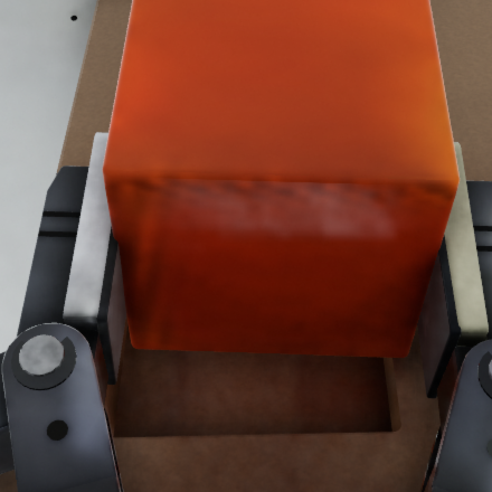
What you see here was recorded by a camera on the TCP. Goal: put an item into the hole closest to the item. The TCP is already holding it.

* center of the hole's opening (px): (247, 309)
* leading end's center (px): (270, 242)
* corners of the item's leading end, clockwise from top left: (157, 145), (387, 152), (408, 361), (130, 351)
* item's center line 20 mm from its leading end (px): (274, 176)
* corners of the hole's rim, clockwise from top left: (126, 214), (372, 205), (402, 431), (94, 438)
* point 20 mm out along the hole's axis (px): (241, 240)
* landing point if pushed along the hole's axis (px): (272, 265)
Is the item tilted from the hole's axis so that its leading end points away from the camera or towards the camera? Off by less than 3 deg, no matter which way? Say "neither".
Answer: away
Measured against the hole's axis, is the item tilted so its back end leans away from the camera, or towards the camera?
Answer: towards
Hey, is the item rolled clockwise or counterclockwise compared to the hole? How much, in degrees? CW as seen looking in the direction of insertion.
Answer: 1.3 deg clockwise
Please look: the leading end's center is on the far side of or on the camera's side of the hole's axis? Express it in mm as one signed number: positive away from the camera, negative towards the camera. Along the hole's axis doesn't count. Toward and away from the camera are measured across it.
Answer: +10.7
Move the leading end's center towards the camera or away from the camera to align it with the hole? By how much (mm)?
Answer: 10.7 mm towards
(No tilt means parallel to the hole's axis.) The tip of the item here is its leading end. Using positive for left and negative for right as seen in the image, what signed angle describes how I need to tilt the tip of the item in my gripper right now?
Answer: -3.8°
